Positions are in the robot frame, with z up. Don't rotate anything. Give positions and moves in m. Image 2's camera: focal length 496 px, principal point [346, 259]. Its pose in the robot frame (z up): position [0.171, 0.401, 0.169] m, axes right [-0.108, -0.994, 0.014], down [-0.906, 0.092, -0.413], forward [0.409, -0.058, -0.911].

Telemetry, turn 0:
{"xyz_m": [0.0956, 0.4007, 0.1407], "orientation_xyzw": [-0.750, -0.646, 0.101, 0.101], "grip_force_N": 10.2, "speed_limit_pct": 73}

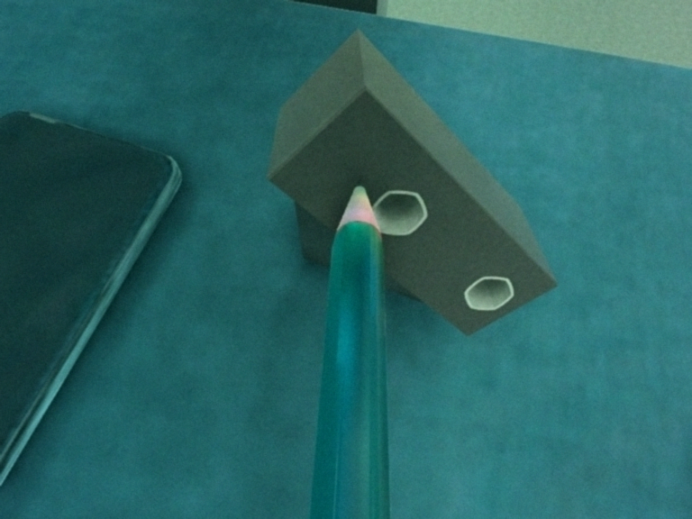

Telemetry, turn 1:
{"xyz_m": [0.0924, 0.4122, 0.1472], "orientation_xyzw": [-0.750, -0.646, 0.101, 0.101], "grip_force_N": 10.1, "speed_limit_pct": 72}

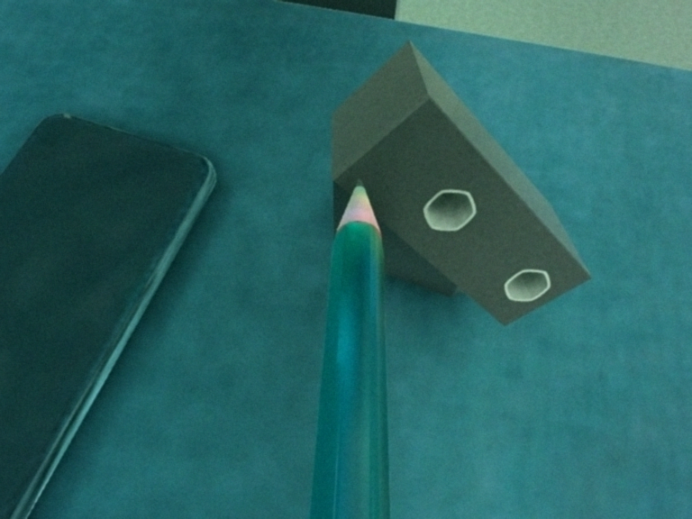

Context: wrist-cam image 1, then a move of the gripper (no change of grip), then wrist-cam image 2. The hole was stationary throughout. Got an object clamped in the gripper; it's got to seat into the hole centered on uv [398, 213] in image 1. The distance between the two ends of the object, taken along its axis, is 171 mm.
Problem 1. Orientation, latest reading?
[-0.750, -0.646, 0.101, 0.101]
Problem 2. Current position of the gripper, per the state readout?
[0.0924, 0.4122, 0.1472]
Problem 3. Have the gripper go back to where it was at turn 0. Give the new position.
[0.0956, 0.4007, 0.1407]
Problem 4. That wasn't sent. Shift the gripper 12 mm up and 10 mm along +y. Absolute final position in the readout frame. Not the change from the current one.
[0.0924, 0.4222, 0.1592]
